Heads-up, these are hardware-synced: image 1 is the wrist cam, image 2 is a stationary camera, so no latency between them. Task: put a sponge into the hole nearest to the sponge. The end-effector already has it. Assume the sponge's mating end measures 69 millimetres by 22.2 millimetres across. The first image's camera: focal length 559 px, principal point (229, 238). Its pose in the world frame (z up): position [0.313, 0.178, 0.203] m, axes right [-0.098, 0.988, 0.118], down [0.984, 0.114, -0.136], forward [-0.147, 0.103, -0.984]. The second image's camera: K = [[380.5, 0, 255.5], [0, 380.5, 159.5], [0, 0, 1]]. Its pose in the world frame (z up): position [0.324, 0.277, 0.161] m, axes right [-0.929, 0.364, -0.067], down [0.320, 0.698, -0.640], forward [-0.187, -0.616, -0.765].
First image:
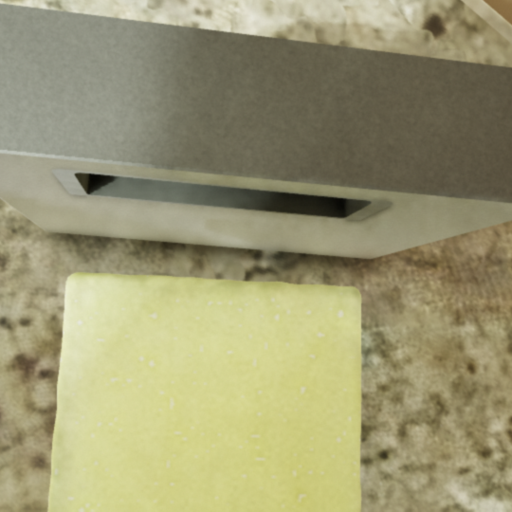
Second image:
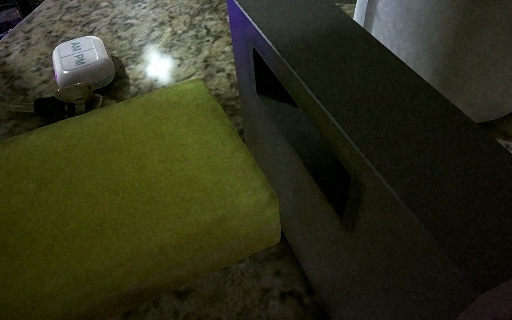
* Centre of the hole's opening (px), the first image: (223, 197)
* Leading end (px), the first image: (214, 280)
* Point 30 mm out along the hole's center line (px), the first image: (214, 317)
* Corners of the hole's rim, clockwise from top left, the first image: (72, 171), (376, 201), (344, 218), (86, 194)
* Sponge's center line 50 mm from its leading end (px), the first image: (205, 492)
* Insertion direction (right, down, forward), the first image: [0.07, -0.99, 0.14]
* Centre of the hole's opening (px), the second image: (293, 125)
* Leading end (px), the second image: (238, 147)
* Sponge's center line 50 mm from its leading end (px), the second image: (93, 201)
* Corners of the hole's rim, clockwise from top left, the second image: (252, 45), (352, 176), (342, 221), (256, 93)
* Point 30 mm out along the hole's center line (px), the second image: (213, 153)
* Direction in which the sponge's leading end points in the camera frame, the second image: [0.91, -0.35, 0.23]
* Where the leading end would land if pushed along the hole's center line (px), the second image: (292, 127)
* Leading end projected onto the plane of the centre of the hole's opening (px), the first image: (220, 198)
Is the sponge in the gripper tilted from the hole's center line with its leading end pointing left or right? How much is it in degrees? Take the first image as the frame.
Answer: Left, 2 degrees
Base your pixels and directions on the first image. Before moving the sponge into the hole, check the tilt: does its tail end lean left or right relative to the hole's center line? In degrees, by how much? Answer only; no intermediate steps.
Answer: Right, 2 degrees
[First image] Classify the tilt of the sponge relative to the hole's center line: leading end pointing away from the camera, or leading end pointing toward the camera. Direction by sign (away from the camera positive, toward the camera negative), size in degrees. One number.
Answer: +1
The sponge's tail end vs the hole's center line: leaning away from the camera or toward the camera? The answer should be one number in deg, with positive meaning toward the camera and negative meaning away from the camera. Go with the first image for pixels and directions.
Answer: +1
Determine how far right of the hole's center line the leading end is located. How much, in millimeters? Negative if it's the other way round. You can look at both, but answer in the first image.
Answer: -0.7
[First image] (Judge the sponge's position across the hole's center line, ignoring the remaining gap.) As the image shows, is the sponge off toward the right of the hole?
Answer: No
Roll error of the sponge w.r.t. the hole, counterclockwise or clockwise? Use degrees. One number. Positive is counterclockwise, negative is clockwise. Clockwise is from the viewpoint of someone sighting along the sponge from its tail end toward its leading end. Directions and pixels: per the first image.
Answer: +5
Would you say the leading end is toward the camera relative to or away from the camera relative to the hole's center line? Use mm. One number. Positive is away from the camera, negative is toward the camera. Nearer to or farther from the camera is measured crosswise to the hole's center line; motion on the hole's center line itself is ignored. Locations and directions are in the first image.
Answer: +1.8
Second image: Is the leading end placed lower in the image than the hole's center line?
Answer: Yes
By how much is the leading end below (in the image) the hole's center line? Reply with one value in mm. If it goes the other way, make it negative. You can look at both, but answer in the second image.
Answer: +0.9
